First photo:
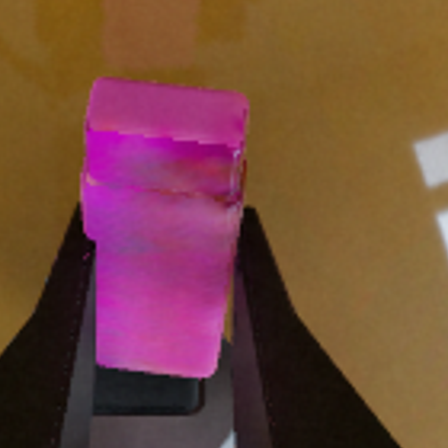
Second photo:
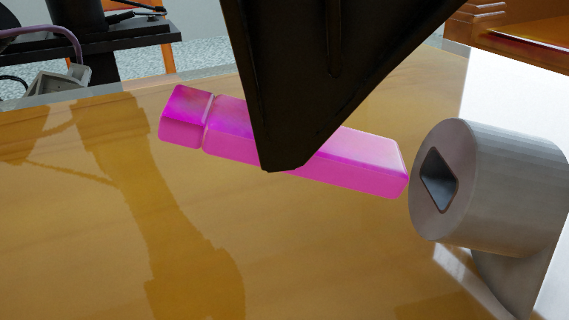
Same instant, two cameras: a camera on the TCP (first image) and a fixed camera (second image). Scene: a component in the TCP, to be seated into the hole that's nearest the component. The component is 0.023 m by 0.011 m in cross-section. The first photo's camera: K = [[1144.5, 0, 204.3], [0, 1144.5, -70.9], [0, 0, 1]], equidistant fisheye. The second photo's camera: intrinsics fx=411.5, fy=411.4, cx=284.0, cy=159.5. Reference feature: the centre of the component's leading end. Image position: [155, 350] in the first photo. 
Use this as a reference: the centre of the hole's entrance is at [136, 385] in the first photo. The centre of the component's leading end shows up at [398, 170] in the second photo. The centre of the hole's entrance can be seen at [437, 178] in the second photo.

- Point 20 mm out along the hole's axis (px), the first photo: [136, 340]
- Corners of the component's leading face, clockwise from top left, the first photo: [100, 319], [217, 333], [212, 382], [92, 367]
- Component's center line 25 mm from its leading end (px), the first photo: [158, 292]
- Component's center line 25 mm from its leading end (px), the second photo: [329, 152]
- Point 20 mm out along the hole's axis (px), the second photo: [380, 166]
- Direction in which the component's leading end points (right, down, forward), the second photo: [0.96, 0.24, 0.15]
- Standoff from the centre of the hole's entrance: 12.0 mm
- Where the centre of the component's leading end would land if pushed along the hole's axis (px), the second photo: [431, 177]
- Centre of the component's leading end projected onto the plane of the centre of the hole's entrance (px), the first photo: [154, 377]

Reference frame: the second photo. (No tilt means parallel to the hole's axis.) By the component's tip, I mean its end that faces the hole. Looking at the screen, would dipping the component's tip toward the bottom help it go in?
No

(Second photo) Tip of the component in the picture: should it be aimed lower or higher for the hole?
higher

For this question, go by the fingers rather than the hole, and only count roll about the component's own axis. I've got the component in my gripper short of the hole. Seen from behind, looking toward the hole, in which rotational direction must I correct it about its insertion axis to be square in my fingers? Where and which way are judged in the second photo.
Counter-clockwise

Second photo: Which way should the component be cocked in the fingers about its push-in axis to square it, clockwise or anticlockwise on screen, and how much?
anticlockwise, 6°

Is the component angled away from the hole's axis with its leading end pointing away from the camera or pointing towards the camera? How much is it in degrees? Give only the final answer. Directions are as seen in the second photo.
1° away

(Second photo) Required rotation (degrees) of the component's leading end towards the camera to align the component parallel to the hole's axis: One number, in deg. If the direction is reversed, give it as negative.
+1

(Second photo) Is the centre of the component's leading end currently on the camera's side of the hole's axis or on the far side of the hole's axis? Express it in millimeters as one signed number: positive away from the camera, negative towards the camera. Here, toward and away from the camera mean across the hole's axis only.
+3.9

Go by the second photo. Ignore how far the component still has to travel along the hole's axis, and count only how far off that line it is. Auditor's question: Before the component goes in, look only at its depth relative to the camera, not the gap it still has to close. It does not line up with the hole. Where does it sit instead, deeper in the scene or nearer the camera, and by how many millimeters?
Deeper in the scene, 3.9 mm

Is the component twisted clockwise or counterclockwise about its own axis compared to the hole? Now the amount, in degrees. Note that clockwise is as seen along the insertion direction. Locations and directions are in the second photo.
8° clockwise

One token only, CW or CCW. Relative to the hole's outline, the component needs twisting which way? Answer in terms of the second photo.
CCW
